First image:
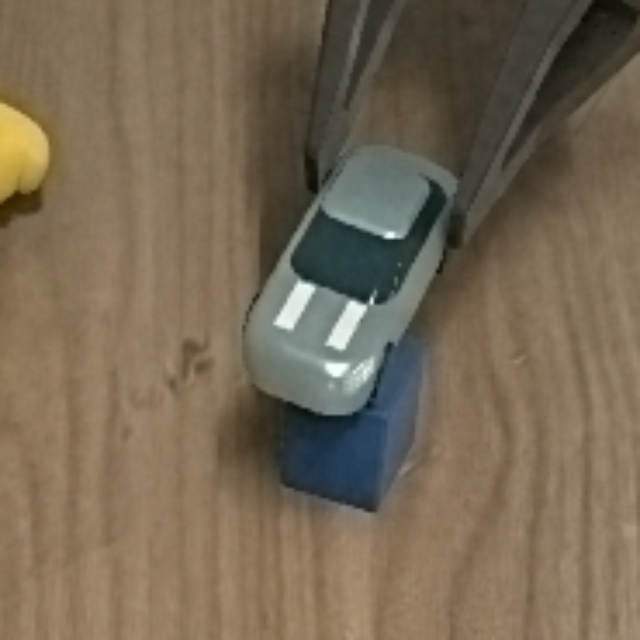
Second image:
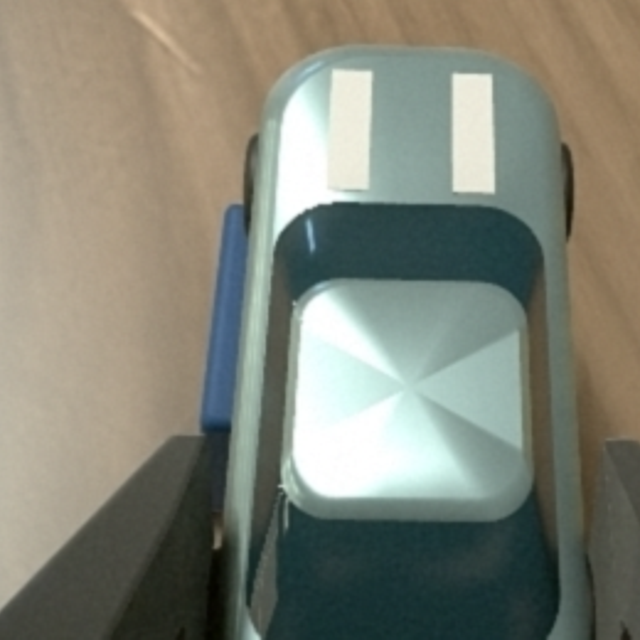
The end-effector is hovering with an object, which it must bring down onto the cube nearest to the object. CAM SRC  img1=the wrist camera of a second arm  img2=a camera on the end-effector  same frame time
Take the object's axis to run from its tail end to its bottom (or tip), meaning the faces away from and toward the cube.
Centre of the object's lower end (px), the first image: [348, 307]
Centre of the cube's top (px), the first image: [356, 363]
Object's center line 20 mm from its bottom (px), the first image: [364, 215]
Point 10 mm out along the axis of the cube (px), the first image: [360, 318]
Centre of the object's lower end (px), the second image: [403, 409]
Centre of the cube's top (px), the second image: [337, 316]
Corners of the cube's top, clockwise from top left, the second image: [221, 197], [462, 216], [463, 445], [196, 429]
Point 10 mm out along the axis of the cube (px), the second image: [347, 269]
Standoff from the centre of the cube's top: 3.5 mm
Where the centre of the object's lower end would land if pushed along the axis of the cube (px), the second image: [399, 423]
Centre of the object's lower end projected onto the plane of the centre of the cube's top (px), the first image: [347, 323]
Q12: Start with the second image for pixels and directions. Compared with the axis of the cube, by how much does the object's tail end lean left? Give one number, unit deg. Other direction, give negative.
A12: +6
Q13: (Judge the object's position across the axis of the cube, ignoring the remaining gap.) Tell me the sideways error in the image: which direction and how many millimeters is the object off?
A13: Right, 8.6 mm
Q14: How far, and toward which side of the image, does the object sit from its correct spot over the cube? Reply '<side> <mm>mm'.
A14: right 8.6mm
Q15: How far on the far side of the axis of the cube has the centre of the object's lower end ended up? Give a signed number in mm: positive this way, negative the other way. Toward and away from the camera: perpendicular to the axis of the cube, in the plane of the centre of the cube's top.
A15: -9.6
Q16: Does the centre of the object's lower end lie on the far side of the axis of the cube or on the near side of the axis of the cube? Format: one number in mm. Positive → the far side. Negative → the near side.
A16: -9.6
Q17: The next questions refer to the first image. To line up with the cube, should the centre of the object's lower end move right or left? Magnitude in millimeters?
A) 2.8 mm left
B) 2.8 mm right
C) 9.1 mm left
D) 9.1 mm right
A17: B
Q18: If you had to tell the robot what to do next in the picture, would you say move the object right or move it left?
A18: I'd say move it right.
